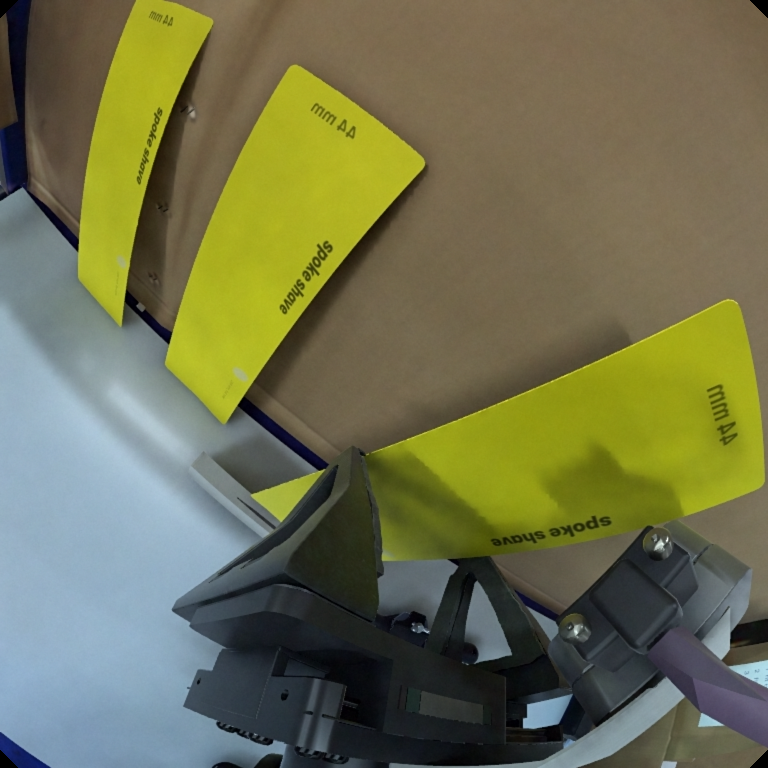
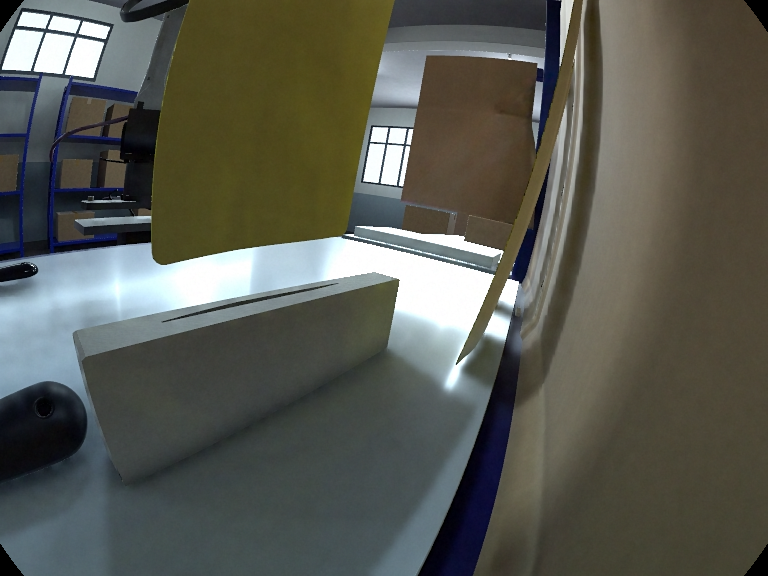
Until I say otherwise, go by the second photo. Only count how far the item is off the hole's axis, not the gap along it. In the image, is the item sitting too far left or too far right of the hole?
Left

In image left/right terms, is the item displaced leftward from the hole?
Yes

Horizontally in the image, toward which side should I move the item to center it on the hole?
The right.

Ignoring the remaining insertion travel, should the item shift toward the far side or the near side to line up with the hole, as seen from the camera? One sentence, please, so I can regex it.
It should shift toward the far side.

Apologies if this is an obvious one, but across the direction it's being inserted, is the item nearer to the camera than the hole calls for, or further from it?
nearer

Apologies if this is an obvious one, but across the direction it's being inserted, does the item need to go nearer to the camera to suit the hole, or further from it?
further

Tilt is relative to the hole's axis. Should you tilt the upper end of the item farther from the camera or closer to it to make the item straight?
farther

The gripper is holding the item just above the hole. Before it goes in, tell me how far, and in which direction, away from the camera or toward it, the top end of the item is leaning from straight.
6 degrees, toward the camera

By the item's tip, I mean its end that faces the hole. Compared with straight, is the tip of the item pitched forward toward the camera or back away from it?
The tip is pitched back away from the camera.
